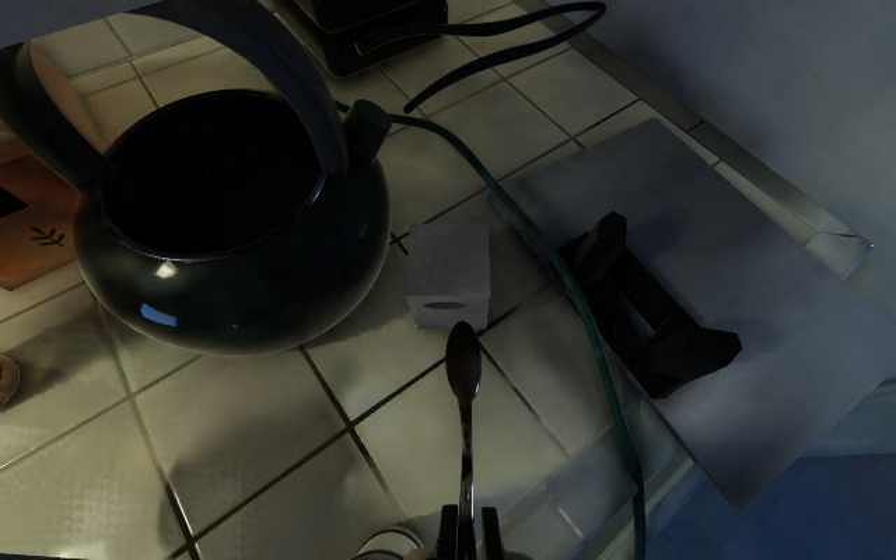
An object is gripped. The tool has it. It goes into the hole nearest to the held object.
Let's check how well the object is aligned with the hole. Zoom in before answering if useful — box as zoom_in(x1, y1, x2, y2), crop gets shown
zoom_in(340, 290, 520, 470)
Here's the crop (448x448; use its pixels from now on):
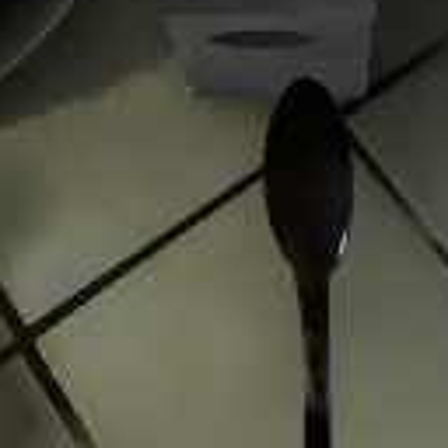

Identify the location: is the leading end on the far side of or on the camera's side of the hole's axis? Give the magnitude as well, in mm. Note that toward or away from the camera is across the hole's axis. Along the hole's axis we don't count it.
Can't tell exactly from this view: probably between 2.0 mm to the far side and 13.0 mm to the far side. I'd look again from closer, or from another side.

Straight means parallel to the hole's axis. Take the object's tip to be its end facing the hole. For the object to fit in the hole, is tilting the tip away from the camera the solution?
No

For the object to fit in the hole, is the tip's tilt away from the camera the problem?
Yes
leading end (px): (305, 77)
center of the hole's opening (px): (261, 39)
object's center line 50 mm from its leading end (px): (310, 245)
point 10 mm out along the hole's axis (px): (260, 74)
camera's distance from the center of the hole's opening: 26.2 cm
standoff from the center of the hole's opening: 9.5 mm
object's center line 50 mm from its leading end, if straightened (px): (306, 267)
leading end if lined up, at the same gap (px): (260, 72)
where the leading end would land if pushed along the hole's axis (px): (305, 44)
